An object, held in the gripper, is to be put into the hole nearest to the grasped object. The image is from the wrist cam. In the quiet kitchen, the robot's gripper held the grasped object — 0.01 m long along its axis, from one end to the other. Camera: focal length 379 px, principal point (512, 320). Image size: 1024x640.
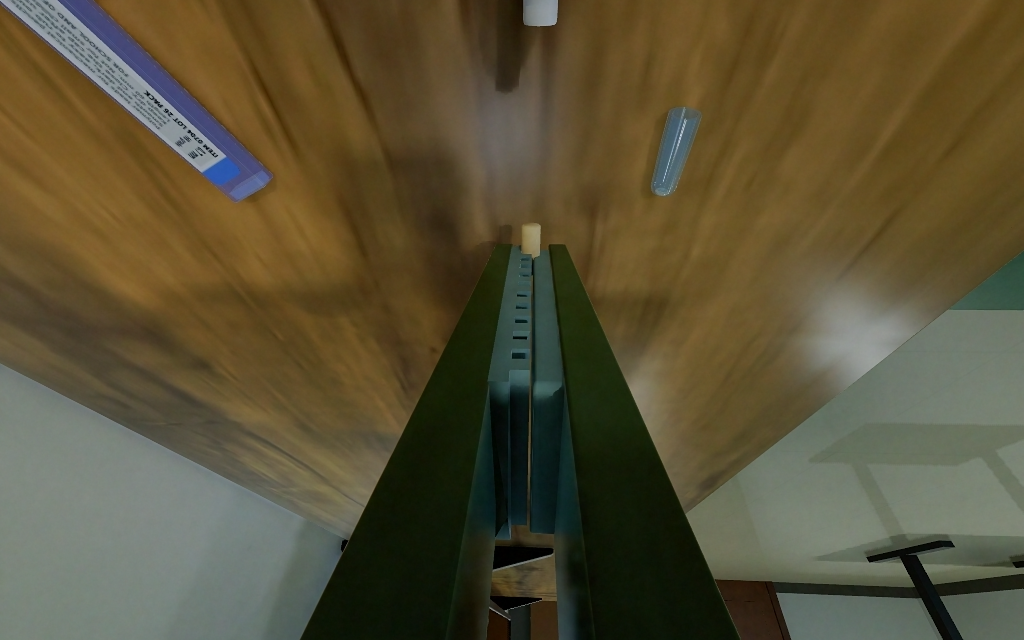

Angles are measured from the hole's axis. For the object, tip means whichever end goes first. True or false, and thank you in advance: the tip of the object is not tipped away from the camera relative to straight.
False

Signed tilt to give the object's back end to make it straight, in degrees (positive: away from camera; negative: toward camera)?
+18°

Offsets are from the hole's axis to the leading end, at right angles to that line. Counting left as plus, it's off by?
0.8 mm

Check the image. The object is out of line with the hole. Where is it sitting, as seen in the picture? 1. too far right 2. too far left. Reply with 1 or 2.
2

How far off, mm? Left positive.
0.8 mm
